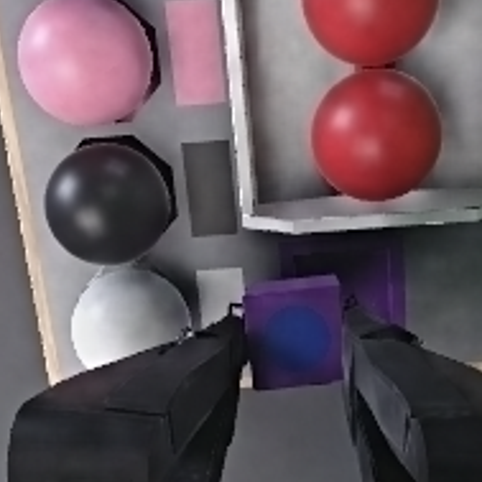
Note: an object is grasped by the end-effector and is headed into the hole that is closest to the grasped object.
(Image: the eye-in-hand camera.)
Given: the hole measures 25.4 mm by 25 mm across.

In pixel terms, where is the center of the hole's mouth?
(343, 297)
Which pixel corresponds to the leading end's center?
(297, 321)
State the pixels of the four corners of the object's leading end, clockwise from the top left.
(248, 283), (336, 273), (345, 359), (259, 368)
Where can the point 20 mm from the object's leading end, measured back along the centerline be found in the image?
(296, 337)
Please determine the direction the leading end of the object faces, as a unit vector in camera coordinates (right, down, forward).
[0.03, -0.11, 0.99]
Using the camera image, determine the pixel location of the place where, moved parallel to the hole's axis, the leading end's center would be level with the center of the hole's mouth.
(297, 309)
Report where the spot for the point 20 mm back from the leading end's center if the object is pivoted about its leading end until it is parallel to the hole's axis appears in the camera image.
(296, 352)
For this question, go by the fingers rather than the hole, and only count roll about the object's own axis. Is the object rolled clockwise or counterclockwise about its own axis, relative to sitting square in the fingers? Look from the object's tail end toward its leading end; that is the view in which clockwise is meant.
Counterclockwise
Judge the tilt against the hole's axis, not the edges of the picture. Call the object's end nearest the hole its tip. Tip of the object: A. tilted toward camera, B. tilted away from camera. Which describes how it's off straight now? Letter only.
B
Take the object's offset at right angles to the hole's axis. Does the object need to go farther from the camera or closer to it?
Closer to the camera, by 2.4 mm.
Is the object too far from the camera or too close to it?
Too far from the camera, by 2.4 mm.
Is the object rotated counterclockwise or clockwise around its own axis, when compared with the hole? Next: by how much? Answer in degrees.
Counterclockwise, 3.4°
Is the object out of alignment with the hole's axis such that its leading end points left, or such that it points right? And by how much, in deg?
Left, 0.8°
